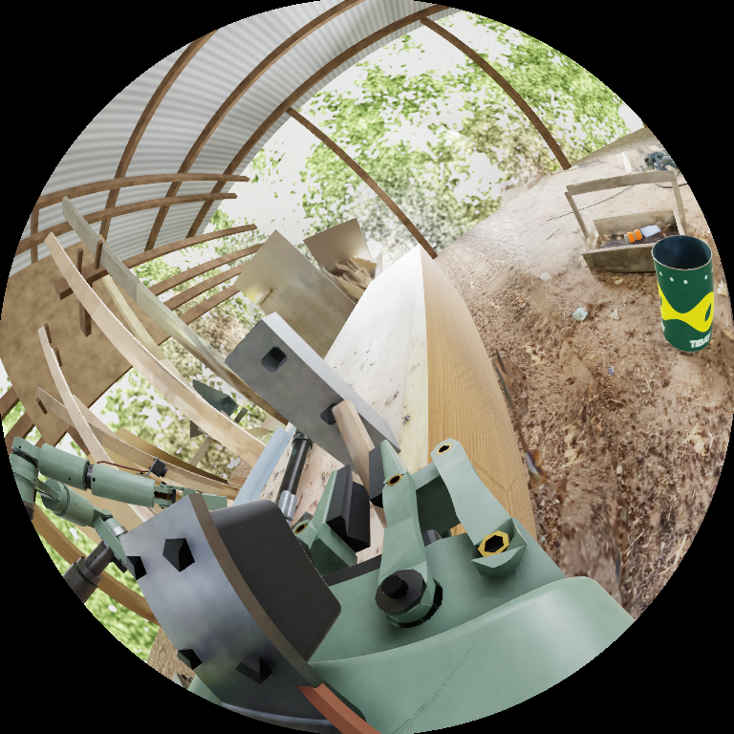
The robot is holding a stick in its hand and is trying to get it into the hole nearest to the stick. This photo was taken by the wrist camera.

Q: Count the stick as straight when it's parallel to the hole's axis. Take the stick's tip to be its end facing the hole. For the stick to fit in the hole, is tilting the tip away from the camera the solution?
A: Yes
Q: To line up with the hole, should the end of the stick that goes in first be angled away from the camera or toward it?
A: away
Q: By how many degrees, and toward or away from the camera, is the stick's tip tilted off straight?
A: 22 degrees, toward the camera.
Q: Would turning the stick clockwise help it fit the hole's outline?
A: No.
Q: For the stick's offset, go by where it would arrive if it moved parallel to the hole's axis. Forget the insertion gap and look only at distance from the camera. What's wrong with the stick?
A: Too close to the camera.
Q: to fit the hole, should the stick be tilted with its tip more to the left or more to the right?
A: right
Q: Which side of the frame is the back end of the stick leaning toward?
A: Right
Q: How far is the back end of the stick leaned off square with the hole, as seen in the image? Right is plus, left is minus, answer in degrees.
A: 11°
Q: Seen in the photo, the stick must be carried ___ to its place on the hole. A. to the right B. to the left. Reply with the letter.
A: B
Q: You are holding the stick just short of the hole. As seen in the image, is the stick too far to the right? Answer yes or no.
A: Yes
